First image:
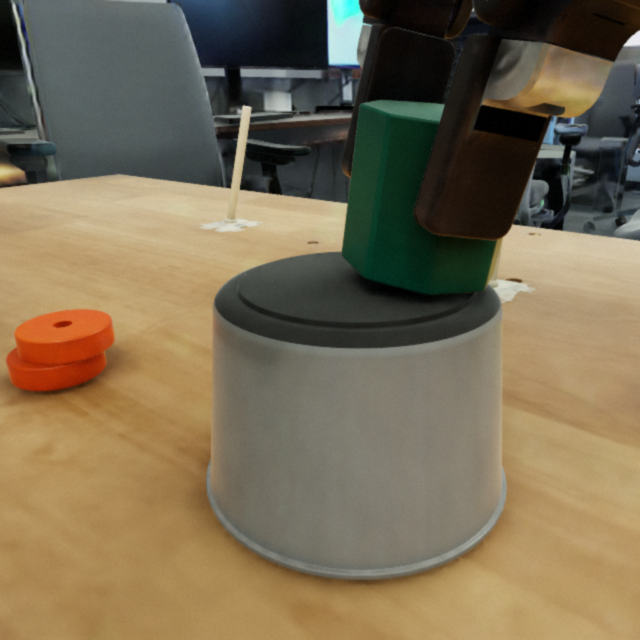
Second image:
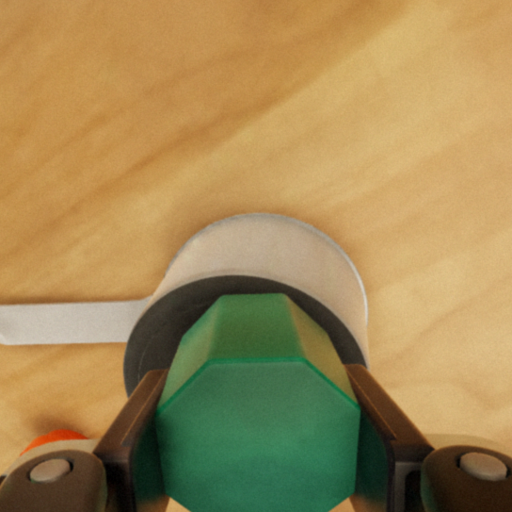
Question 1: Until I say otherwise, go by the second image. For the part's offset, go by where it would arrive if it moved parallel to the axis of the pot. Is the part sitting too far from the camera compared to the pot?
No

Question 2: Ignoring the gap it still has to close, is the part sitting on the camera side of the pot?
Yes

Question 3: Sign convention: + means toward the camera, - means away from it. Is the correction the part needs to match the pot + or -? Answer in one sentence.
The correction is -.

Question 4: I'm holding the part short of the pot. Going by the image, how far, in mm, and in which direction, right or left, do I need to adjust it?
1.6 mm, left

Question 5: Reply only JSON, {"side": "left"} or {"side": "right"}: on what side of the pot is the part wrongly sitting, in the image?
{"side": "right"}

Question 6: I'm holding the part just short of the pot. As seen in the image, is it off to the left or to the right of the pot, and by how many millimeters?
To the right, 1.6 mm

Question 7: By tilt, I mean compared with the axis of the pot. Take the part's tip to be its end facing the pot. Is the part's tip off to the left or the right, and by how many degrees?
The left, 6°

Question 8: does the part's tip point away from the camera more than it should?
yes
